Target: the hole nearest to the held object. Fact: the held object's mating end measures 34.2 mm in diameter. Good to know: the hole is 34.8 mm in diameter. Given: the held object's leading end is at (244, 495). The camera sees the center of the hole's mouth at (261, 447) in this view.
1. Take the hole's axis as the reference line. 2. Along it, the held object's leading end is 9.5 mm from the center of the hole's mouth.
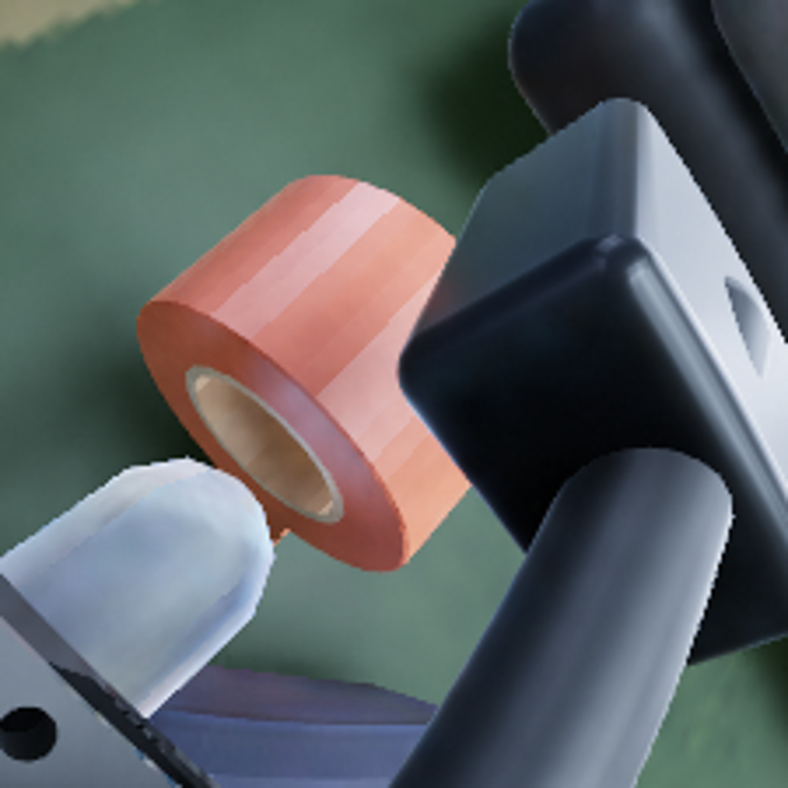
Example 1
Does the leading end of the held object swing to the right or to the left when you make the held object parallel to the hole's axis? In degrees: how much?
4 degrees left
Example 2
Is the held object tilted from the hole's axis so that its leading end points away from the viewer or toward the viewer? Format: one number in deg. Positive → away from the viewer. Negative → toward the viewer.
-1
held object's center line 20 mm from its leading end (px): (159, 566)
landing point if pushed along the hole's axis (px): (280, 460)
